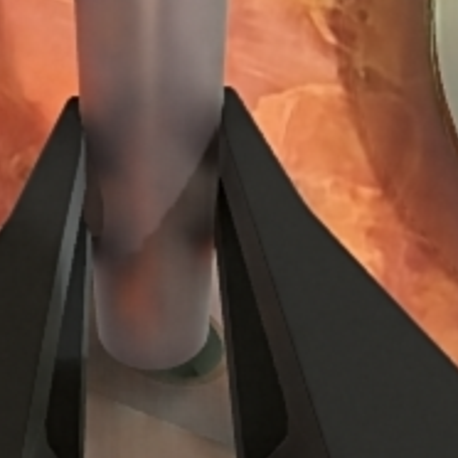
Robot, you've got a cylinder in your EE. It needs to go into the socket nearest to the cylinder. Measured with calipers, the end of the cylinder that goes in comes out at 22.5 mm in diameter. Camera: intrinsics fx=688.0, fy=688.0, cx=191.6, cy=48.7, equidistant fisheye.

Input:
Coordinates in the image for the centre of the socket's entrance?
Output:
[167, 335]
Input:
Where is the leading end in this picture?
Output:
[153, 326]
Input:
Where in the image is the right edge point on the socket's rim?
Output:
[222, 357]
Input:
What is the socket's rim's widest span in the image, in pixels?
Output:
118 px
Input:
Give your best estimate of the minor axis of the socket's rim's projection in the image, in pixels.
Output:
73 px
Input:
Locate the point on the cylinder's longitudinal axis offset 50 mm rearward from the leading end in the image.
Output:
[151, 124]
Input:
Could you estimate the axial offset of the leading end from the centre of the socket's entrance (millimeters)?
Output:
6.1 mm
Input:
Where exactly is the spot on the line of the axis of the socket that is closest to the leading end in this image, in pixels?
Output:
[176, 315]
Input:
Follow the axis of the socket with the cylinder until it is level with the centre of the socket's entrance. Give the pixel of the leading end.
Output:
[144, 347]
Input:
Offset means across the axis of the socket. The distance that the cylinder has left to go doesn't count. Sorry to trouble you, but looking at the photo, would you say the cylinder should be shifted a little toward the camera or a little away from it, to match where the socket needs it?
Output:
away
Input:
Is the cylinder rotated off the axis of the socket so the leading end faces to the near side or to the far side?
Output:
far side
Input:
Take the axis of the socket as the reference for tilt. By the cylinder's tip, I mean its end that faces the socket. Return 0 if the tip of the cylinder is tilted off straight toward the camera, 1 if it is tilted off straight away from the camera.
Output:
1
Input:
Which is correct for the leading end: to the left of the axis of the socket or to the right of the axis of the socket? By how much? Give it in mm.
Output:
left, 3.4 mm
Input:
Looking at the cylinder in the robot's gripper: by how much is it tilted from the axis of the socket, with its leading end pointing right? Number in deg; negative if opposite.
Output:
15
